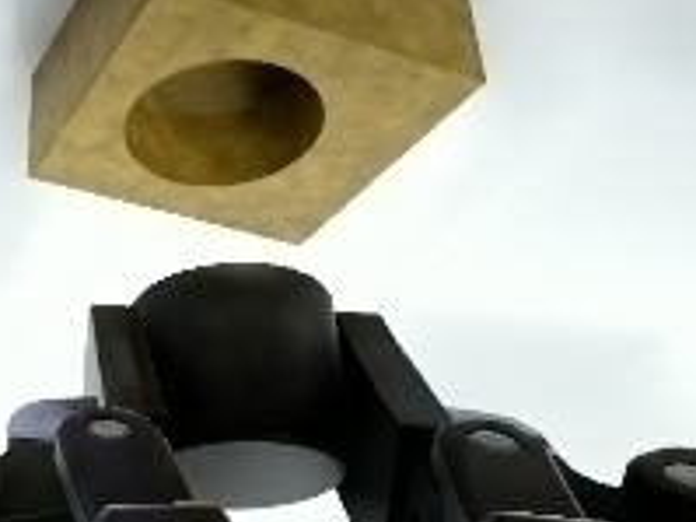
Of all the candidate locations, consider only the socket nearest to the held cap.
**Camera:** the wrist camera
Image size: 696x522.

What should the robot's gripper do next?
Shift the held cap 0.8 mm right and 4.8 mm to the near side. Then slide it straight in.
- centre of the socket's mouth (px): (222, 128)
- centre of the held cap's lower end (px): (228, 311)
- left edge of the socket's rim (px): (122, 137)
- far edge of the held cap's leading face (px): (231, 356)
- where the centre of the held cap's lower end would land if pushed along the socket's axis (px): (218, 146)
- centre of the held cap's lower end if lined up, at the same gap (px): (233, 295)
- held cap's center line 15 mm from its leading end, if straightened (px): (234, 403)
